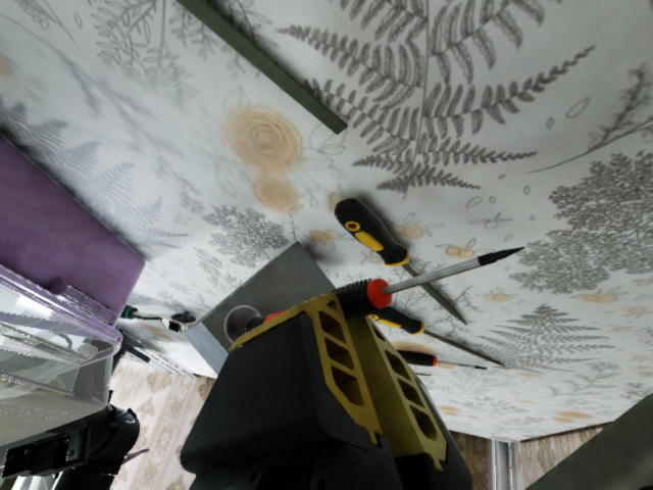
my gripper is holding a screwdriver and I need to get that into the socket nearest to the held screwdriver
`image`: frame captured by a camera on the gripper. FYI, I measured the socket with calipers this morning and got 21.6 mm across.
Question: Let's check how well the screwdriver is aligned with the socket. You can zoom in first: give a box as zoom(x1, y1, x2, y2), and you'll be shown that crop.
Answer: zoom(220, 280, 330, 390)
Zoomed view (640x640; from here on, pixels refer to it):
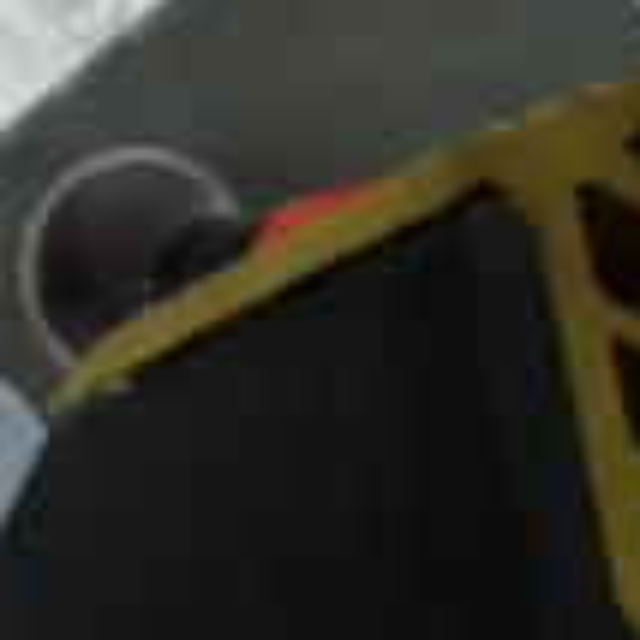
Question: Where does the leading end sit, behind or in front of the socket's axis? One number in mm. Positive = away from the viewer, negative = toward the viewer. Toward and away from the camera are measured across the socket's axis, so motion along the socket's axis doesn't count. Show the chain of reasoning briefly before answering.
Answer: Leading end at (214, 301), socket at (142, 269)
Gap along the axis ≈ 9.7 mm
Pushed straight in, it lands at (174, 317)
Its miss has a component of 12.1 px away from the viewer
Scale that way ≈ 9.87 px/mm
Offset = 12.1 / 9.87 = 1.2 mm
=> 1.2
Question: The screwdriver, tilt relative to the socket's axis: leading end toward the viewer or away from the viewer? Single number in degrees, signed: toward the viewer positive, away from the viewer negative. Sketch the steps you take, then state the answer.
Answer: If it were straight, the screwdriver would be seen about 24° from end-on
It's seen about 30° from end-on
Its tail end leans 30 - 24 = 6° away from the viewer, so its leading end points toward the viewer
=> 6
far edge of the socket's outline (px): (238, 229)
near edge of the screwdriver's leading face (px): (142, 333)
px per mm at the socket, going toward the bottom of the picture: 10.3
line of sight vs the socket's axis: 23°
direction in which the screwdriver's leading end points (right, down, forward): [-0.62, 0.32, 0.71]
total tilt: 6°
